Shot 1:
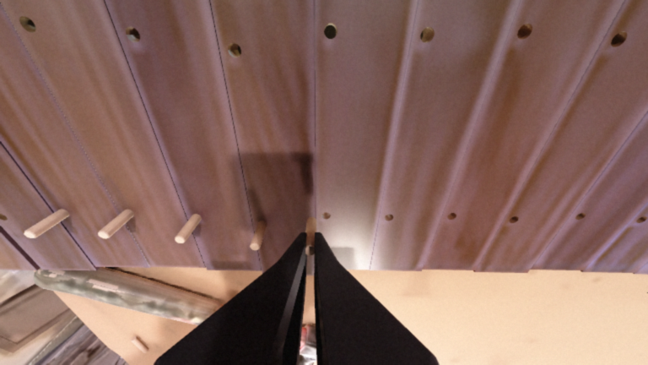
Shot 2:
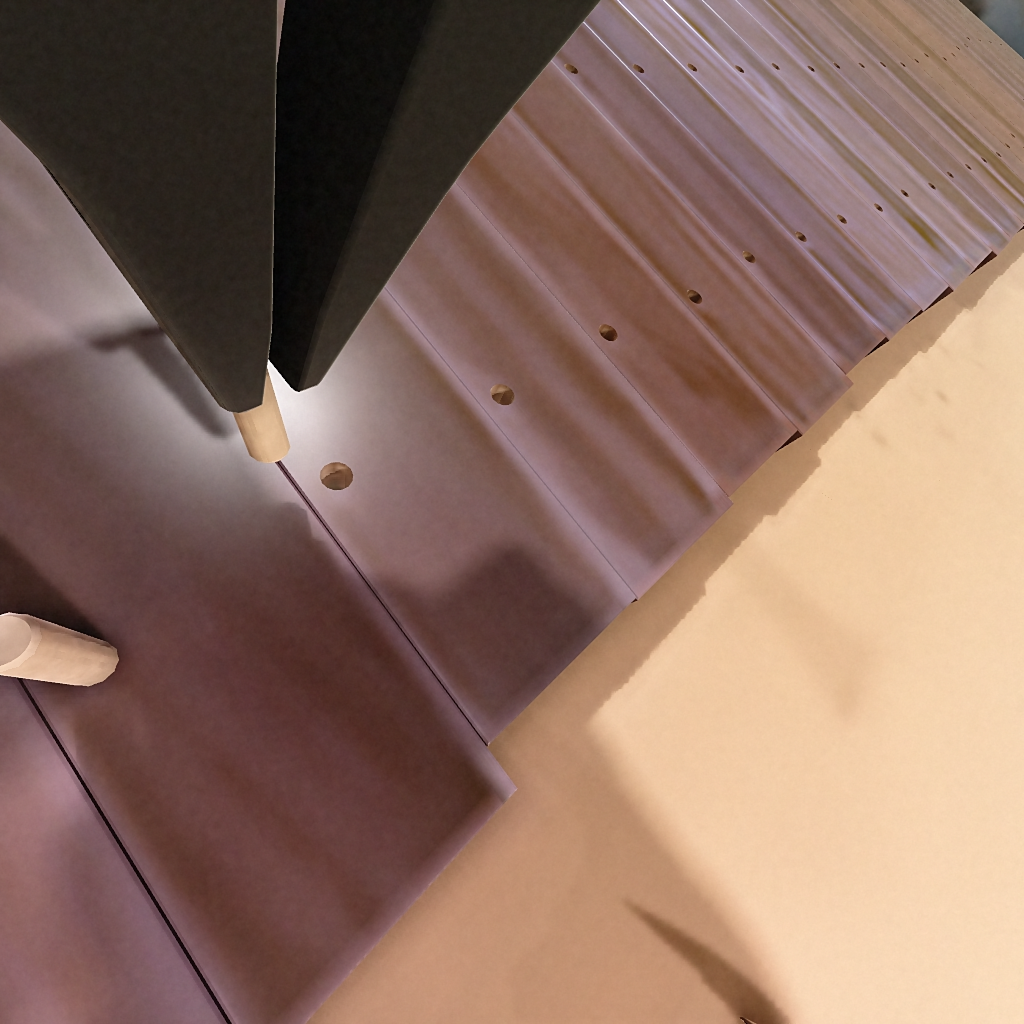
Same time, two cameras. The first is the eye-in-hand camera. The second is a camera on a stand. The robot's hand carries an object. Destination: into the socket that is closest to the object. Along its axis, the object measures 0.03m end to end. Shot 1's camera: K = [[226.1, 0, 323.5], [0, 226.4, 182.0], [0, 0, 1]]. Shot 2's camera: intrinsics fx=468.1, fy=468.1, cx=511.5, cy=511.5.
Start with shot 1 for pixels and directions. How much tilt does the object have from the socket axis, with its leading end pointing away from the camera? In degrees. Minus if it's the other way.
15

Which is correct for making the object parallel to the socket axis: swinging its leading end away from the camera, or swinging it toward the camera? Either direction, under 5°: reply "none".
toward

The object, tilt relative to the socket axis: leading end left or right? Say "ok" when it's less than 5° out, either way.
ok

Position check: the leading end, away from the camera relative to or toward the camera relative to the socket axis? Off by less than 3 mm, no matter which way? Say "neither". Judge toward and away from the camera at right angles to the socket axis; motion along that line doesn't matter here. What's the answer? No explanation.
toward

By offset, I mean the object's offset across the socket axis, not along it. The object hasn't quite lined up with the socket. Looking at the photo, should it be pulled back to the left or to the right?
It should be pulled back to the right.

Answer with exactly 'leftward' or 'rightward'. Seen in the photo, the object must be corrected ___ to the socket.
rightward

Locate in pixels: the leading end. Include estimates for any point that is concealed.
(311, 220)

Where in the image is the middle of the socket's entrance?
(326, 215)

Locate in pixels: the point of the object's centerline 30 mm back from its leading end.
(310, 250)

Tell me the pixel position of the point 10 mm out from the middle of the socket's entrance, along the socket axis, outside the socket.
(326, 226)

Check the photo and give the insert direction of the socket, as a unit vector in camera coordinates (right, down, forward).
[0.00, -0.52, 0.86]

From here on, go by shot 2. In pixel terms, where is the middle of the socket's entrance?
(336, 476)

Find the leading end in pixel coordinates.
(270, 451)

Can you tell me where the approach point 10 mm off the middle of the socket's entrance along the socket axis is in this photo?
(336, 447)

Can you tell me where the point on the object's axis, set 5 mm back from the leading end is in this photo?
(261, 426)

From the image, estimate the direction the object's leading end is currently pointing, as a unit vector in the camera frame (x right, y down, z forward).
[-0.17, 0.58, 0.80]

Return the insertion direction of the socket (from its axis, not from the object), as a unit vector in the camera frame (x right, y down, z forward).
[-0.33, 0.38, 0.86]

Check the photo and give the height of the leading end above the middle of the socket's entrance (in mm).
10 mm

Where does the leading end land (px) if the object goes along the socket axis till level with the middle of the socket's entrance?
(277, 480)

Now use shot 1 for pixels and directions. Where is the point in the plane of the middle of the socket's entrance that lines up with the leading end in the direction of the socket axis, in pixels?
(312, 210)
